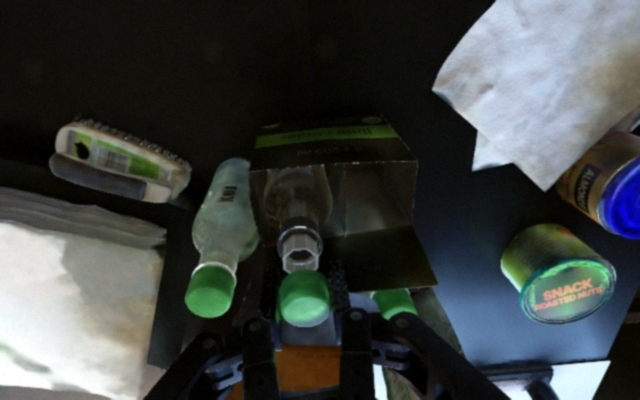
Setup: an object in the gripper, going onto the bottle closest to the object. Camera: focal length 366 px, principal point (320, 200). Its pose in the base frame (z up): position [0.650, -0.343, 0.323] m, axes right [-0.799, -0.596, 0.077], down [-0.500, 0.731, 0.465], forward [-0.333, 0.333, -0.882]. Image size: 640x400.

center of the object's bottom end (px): (304, 286)
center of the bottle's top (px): (300, 263)
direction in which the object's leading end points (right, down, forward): [-0.08, -0.55, 0.83]
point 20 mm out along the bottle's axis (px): (301, 288)
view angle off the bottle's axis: 38°
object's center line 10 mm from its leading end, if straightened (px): (305, 299)
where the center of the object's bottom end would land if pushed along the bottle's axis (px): (304, 276)
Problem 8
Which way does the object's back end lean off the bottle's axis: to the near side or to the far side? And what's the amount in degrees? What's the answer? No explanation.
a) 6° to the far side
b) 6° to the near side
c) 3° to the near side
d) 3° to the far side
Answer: a
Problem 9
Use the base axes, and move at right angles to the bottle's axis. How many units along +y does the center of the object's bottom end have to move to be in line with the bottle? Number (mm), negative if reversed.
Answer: -6.3
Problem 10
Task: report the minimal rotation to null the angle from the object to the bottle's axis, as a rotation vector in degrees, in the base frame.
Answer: [4, 4, 0]
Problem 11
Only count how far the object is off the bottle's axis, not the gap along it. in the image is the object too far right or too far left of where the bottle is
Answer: too far right
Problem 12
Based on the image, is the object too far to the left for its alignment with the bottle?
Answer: No
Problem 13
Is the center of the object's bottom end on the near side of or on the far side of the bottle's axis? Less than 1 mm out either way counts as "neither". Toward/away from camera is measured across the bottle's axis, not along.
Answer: far side
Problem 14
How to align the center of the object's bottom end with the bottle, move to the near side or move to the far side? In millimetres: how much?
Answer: 9.2 mm to the near side
